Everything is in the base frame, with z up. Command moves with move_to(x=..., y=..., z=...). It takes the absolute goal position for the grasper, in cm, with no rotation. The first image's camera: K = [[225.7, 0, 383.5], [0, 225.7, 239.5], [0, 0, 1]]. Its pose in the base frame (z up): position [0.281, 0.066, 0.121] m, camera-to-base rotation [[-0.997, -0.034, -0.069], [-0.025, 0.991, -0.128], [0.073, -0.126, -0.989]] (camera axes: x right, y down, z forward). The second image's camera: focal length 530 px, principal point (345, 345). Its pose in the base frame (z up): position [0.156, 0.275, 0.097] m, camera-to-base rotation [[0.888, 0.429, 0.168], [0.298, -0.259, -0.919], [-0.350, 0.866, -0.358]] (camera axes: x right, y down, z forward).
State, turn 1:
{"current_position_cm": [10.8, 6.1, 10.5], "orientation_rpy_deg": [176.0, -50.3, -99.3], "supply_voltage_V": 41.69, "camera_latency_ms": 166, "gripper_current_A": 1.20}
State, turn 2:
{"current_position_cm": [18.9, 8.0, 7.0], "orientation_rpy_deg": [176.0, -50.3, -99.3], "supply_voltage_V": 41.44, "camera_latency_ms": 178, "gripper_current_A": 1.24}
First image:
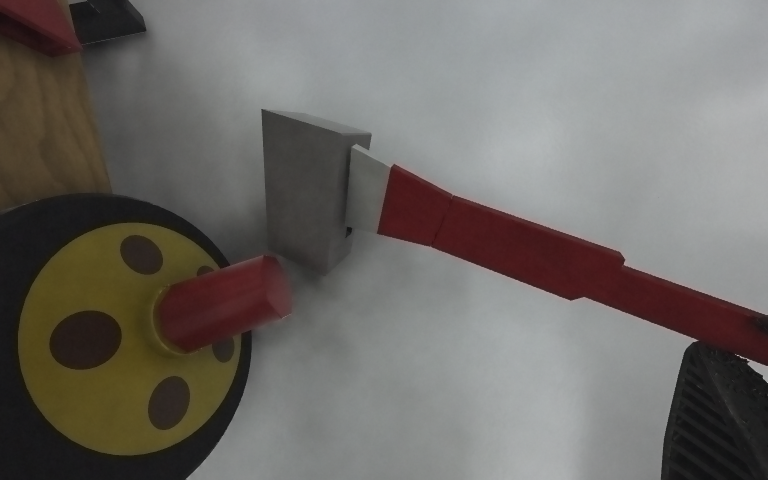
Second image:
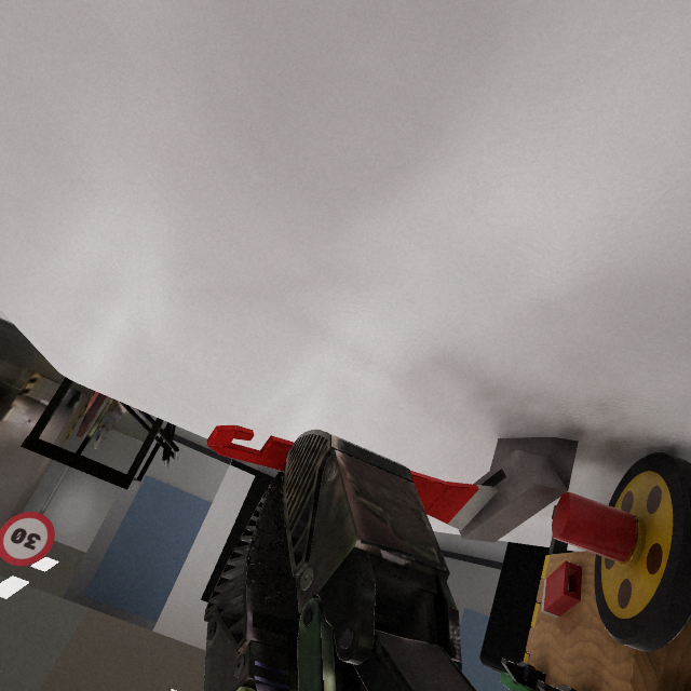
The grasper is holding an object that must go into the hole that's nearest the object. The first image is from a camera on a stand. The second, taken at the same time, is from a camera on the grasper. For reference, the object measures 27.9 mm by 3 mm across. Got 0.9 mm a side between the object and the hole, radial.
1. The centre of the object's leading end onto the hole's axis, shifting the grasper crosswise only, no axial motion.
move_to(x=18.7, y=8.1, z=6.1)
